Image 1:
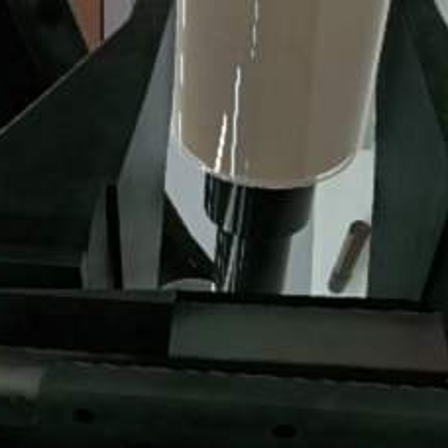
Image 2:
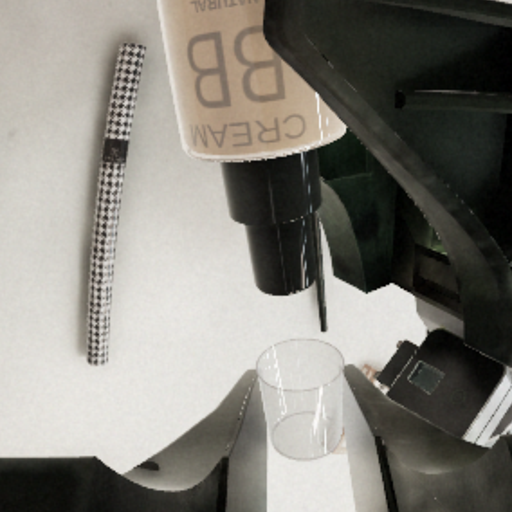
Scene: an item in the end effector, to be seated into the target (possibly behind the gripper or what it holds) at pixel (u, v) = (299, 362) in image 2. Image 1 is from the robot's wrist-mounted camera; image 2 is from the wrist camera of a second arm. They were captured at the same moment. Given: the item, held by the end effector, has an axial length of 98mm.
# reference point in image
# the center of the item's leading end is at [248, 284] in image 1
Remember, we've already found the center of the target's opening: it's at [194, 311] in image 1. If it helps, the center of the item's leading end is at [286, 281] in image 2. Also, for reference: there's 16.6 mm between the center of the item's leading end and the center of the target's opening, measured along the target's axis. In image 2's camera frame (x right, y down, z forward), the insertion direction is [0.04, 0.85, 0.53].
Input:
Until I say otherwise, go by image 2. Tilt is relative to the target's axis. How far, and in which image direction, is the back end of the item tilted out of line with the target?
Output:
3° to the left
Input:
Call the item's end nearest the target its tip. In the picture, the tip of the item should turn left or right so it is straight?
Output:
left
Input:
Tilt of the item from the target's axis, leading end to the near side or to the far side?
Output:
far side
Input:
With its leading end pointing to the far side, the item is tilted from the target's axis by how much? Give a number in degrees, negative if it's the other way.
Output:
3
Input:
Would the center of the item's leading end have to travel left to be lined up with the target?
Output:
no
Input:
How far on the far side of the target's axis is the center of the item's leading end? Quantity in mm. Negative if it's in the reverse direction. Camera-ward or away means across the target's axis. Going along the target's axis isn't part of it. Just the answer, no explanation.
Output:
13.0
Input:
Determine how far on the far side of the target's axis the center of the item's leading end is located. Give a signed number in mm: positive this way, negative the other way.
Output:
13.0
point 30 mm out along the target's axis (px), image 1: [201, 217]
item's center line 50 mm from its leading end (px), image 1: [271, 81]
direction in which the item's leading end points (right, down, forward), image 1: [-0.03, 0.80, 0.59]
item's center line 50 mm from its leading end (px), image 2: [258, 86]
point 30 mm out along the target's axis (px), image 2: [291, 253]
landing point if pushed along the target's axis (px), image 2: [290, 335]
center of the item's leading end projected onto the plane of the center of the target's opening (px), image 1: [242, 334]
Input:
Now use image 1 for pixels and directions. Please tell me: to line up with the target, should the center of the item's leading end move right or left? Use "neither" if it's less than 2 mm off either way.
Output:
left
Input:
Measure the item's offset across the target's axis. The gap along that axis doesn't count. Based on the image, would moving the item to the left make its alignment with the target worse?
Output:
No
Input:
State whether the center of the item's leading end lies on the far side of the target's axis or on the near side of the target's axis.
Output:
near side
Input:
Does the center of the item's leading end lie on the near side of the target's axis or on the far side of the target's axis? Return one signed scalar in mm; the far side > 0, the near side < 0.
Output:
-5.5
